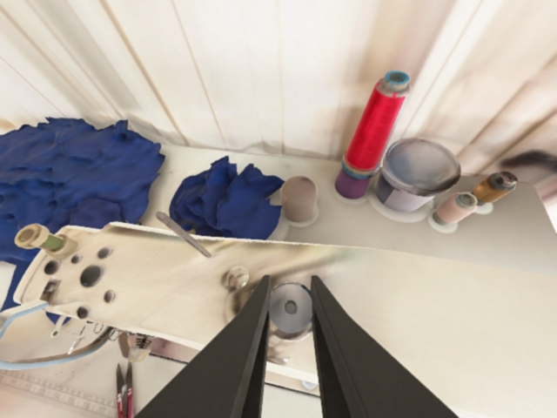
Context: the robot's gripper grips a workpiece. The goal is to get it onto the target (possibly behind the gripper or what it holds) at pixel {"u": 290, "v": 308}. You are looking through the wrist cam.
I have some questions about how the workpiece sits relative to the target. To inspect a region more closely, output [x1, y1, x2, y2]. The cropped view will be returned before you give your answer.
[240, 260, 340, 360]
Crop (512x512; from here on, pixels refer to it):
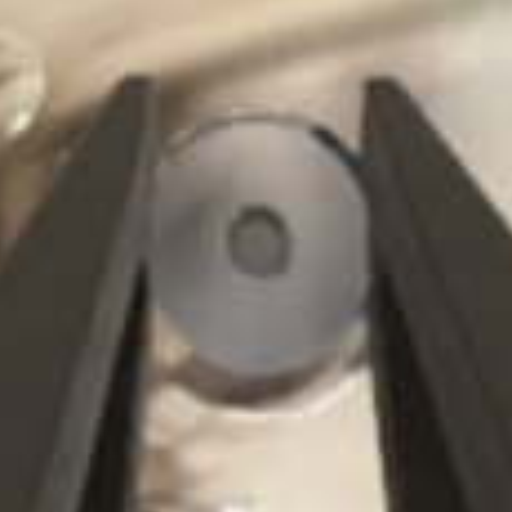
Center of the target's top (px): [259, 248]
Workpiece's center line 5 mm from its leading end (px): [257, 236]
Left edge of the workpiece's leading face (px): [150, 230]
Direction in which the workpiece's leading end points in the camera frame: [0.03, 0.29, 0.96]
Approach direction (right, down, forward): [0.05, 0.47, 0.88]
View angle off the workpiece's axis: 7 degrees

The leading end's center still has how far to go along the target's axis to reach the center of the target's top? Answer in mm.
Hard to tell from nearly end-on: roughly 22 to 38 mm. A look from the side would help.
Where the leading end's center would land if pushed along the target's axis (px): [257, 250]

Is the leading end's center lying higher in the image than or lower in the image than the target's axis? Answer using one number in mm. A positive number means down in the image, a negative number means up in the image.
+0.3

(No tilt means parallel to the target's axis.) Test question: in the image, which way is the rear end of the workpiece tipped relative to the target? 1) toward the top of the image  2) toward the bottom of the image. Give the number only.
2
